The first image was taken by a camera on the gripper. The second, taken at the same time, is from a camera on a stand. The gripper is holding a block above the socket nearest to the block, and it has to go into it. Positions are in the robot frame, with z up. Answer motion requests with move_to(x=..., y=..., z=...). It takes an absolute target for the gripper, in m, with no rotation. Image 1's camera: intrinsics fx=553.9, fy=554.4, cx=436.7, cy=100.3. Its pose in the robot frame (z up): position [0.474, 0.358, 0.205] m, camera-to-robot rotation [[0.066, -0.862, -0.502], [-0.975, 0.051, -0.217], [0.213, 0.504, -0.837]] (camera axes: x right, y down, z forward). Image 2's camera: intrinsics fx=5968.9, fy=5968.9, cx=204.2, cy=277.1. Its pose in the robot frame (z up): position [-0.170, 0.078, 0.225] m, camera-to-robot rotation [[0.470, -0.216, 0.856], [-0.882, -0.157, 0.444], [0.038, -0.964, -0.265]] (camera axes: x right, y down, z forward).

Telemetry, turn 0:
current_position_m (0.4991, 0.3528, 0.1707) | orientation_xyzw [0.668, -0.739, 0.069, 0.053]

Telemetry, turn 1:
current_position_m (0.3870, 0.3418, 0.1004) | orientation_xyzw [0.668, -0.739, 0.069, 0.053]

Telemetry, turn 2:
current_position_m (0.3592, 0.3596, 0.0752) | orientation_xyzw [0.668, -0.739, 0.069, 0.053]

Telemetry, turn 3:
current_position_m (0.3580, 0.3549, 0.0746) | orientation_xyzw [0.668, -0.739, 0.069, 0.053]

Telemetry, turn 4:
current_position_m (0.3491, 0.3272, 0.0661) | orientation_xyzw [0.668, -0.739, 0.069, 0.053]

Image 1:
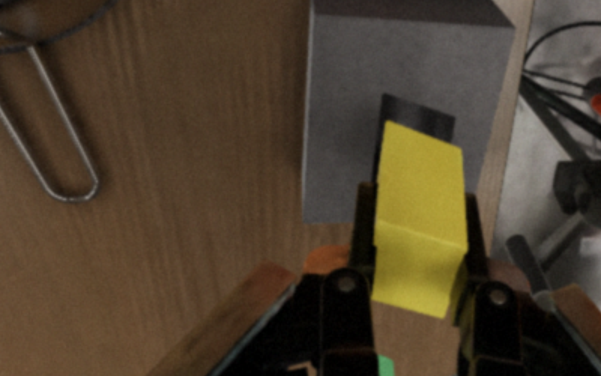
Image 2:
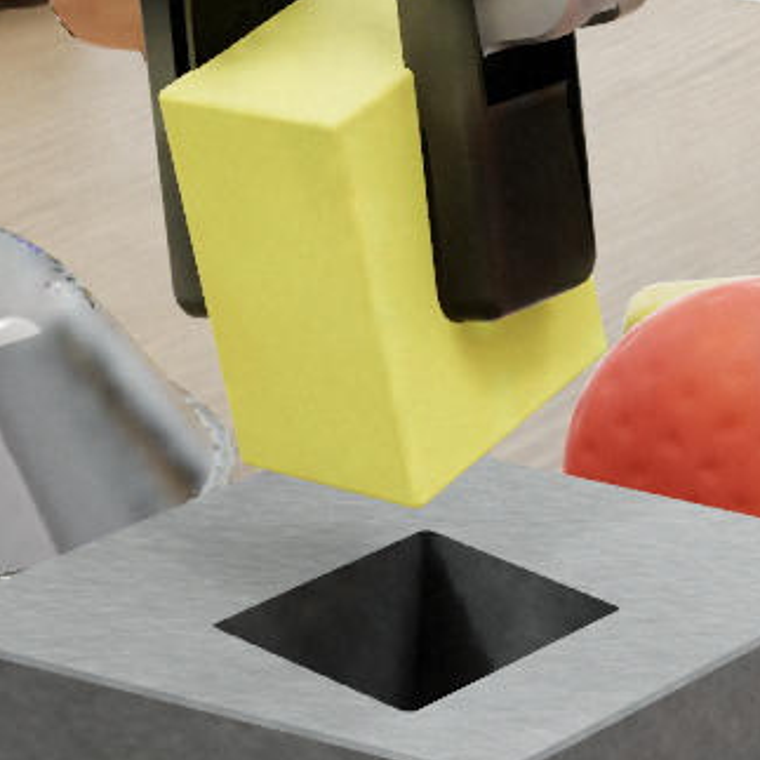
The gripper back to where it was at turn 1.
move_to(x=0.3870, y=0.3418, z=0.1004)
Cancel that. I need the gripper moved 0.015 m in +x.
move_to(x=0.3641, y=0.3272, z=0.0661)
